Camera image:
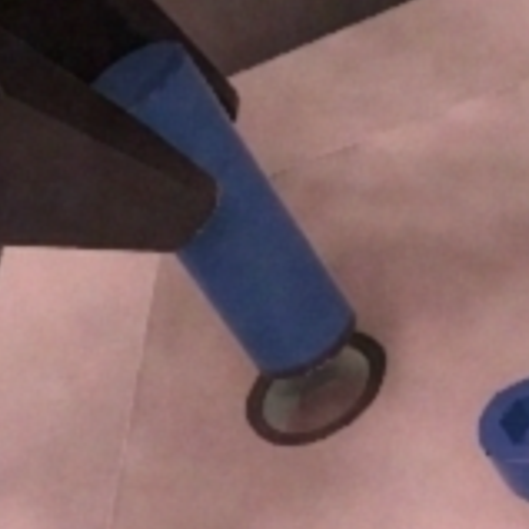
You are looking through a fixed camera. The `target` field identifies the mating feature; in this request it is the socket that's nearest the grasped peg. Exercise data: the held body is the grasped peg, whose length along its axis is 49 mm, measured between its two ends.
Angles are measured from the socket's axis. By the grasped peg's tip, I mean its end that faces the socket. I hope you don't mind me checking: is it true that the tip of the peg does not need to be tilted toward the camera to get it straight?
Yes
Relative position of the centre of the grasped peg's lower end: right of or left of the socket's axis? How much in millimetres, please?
Right, 3.0 mm
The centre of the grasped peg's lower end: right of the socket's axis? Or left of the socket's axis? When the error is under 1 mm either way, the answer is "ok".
Right
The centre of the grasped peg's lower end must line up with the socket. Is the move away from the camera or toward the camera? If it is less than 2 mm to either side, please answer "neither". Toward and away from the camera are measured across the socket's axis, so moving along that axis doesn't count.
neither
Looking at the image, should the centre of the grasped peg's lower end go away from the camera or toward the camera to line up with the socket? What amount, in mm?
Away, 0.8 mm
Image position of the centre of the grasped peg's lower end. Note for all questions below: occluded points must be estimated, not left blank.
(305, 340)
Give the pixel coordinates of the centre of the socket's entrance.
(313, 387)
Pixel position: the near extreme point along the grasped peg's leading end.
(325, 367)
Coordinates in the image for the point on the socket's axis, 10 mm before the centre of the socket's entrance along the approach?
(282, 345)
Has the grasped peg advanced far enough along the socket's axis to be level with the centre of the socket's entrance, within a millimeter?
No
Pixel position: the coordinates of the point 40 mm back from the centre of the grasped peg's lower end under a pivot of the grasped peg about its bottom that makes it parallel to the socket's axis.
(167, 146)
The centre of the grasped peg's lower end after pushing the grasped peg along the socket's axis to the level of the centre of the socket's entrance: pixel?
(333, 378)
